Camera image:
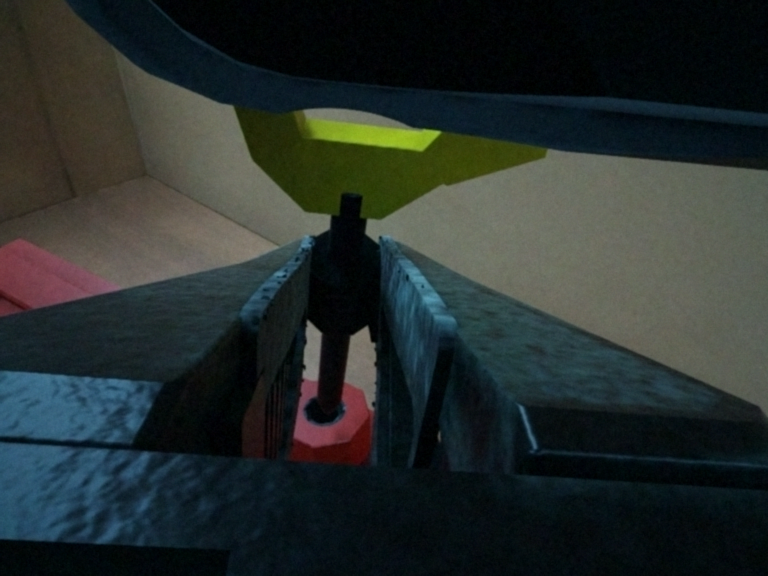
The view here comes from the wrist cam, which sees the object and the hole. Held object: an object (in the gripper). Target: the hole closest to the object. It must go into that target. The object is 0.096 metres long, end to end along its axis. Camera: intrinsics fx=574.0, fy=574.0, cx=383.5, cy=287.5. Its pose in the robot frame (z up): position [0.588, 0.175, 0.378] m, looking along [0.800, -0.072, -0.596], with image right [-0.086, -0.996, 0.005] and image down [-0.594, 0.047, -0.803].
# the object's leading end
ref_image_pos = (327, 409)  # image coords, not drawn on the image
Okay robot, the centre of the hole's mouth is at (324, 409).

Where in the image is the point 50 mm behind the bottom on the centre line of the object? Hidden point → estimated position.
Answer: (343, 271)

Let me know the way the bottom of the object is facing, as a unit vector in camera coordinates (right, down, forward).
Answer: [-0.13, 0.66, 0.74]

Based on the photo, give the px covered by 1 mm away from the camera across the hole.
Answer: 3.0

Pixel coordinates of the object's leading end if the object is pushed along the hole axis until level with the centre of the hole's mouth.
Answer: (329, 423)

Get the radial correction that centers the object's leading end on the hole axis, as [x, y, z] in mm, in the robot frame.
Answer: [4.7, 1.1, 0.0]

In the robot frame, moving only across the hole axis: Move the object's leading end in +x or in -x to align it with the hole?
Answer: +x

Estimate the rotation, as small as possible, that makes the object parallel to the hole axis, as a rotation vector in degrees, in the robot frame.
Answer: [-6, 12, 0]

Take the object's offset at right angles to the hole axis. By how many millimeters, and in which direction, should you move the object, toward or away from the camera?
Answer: 4.7 mm away from the camera

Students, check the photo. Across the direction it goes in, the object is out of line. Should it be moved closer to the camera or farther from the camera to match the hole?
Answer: Farther

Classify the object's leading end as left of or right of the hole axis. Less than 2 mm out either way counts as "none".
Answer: none

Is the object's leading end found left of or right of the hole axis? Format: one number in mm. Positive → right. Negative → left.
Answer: 0.9

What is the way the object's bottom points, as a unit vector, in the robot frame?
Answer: [0.21, 0.10, -0.97]

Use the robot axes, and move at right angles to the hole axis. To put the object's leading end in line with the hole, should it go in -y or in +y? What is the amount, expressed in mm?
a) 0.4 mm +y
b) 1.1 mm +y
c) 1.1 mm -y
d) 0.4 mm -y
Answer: b

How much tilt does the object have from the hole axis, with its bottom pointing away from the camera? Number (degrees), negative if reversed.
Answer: 12.7

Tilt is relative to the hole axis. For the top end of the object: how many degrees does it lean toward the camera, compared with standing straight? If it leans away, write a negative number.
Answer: +12.7°
